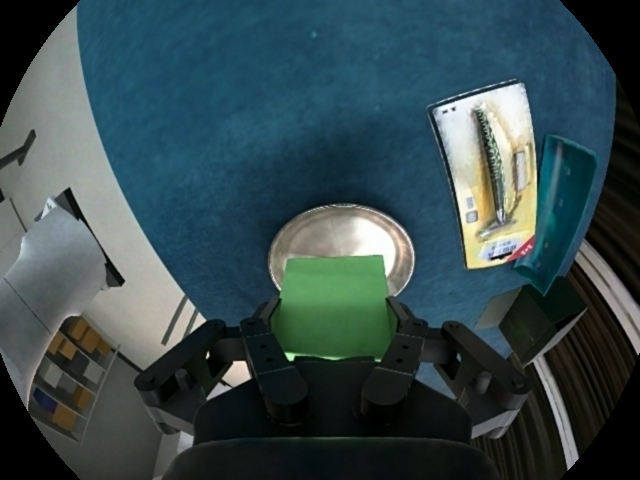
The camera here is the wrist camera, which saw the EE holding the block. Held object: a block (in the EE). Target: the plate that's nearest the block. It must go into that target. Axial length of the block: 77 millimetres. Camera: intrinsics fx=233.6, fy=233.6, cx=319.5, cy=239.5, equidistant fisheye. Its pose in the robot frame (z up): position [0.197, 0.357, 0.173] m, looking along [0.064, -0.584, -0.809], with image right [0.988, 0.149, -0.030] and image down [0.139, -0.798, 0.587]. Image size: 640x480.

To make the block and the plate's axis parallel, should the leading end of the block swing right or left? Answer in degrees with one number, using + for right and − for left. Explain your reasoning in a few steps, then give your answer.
Leading end at [335, 283]
50 mm back along its center line: [337, 338]
If it were straight, that would be at [336, 336]
The difference has a component of 0.8 px right
At about 1.49 px/mm, that's 0.8 / 1.49 = 0.5 mm
Its rear end leans asin(0.5 / 50) = 1° that way, so its leading end points left
Answer: 1

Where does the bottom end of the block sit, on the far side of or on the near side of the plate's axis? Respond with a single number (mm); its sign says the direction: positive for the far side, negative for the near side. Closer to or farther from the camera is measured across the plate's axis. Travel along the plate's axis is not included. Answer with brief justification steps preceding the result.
Leading end at [335, 283], plate at [341, 271]
Gap along the axis ≈ 26.8 mm
Pushed straight in, it lands at [334, 261]
Its miss has a component of 10.1 px to the near side
Scale that way ≈ 0.81 px/mm
Offset = 10.1 / 0.81 = 12.5 mm
Answer: -12.5

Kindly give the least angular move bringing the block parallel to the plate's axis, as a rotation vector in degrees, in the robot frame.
[-3, -1, 0]

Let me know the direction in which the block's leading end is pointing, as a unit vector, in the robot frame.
[-0.02, 0.06, -1.00]

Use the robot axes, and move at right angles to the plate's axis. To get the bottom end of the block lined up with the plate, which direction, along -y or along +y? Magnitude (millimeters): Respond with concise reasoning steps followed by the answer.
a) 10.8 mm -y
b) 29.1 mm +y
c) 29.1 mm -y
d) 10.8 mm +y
Move right ≈ 6.3 mm, along [0.97, 0.23, 0.00]
Move to the far side ≈ 12.6 mm, along [0.23, -0.97, 0.00]
y: 6.3 × 0.23 + 12.6 × -0.97 = -10.8 mm
Answer: a
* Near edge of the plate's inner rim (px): [339, 207]
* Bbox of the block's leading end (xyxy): [285, 254, 383, 304]
